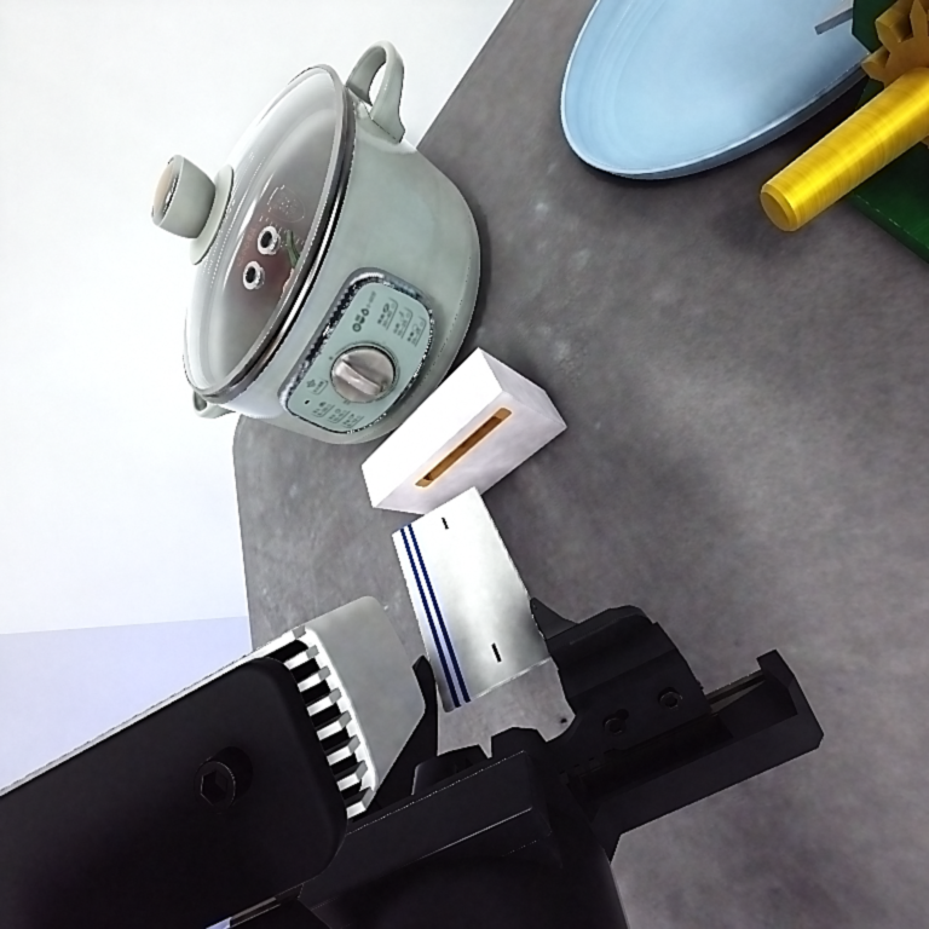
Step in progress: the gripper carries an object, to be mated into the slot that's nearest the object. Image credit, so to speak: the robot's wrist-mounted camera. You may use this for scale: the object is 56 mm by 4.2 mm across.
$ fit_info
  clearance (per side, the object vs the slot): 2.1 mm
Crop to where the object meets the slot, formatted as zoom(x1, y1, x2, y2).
zoom(140, 250, 600, 710)
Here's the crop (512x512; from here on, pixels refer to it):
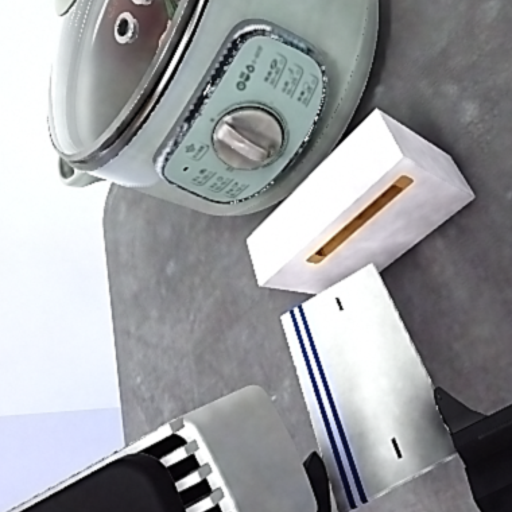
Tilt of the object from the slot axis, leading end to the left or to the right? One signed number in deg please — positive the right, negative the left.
-1
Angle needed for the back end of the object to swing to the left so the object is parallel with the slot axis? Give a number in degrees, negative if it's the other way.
1
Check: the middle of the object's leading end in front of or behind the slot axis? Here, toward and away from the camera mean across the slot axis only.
behind
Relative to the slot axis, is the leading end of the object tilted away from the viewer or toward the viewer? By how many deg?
7 degrees away
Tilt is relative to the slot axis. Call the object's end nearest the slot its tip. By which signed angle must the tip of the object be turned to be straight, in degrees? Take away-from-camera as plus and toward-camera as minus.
-7°
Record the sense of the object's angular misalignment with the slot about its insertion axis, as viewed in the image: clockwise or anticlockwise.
clockwise
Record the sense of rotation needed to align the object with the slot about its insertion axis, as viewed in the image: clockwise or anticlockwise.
anticlockwise
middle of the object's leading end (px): (327,290)
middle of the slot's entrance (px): (357,223)
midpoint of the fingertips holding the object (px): (381,430)
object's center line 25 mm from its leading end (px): (342,331)
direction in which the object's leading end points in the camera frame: [-0.35, -0.72, 0.61]
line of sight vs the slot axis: 58 degrees
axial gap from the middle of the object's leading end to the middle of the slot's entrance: 22.8 mm
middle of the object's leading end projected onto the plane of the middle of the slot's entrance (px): (314,254)
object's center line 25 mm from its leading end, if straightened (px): (342,334)
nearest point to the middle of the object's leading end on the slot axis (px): (372,259)
